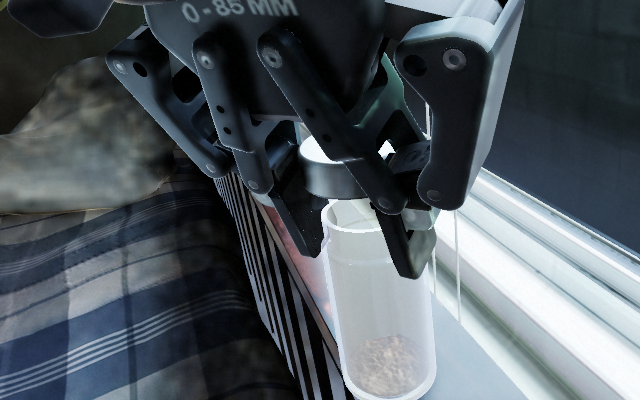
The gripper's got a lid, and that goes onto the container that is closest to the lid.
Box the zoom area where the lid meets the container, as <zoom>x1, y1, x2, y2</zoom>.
<zoom>250, 80, 440, 270</zoom>
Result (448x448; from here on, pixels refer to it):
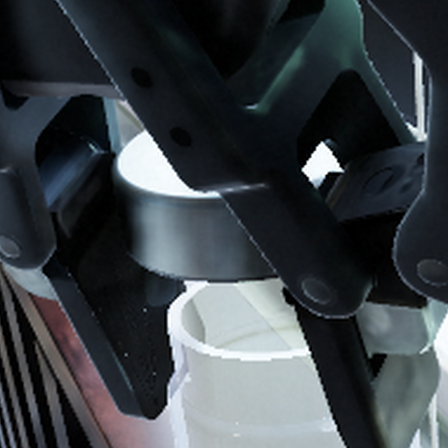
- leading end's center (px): (259, 220)
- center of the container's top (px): (278, 304)
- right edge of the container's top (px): (393, 288)
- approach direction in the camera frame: [0.16, 0.90, 0.42]
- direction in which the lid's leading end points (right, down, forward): [0.16, 0.89, 0.43]
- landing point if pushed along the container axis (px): (273, 317)

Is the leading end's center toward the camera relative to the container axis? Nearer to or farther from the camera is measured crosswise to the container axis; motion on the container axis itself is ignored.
yes

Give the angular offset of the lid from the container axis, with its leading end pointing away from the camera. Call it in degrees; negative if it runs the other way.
1

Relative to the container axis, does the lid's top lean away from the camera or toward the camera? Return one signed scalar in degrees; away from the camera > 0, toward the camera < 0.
-1

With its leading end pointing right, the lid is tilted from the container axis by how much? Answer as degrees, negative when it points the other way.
0
